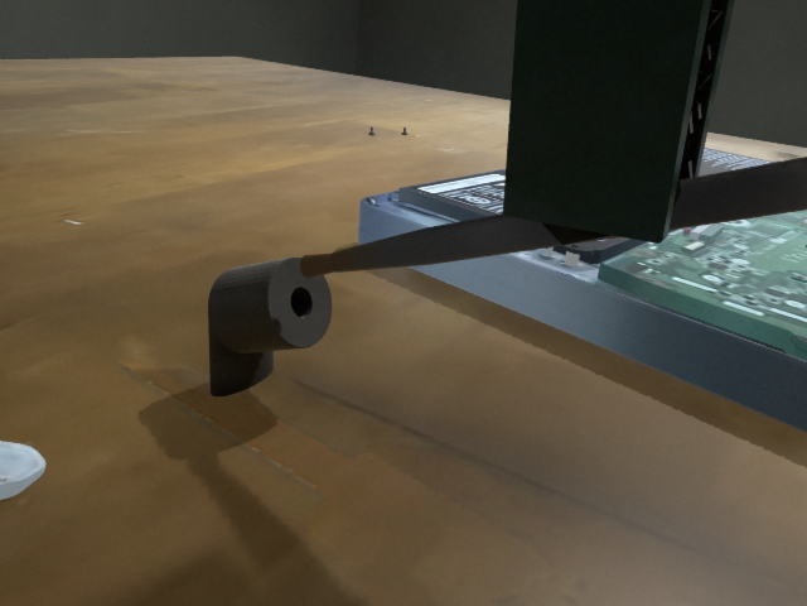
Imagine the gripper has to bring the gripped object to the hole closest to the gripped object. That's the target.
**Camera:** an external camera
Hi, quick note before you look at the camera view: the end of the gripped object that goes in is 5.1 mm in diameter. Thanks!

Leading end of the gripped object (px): (308, 266)
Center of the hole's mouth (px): (301, 302)
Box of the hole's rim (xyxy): [290, 286, 312, 317]
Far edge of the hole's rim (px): (312, 300)
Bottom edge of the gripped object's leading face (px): (310, 278)
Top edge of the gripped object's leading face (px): (306, 254)
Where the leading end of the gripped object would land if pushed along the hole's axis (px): (287, 270)
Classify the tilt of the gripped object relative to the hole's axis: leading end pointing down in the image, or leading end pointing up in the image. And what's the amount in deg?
0 deg
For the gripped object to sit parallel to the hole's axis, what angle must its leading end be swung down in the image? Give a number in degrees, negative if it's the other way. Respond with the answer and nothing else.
0
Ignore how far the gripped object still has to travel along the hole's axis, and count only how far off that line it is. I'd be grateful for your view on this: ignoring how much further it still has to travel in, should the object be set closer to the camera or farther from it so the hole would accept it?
farther
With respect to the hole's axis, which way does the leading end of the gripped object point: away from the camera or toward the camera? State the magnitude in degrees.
1 deg toward
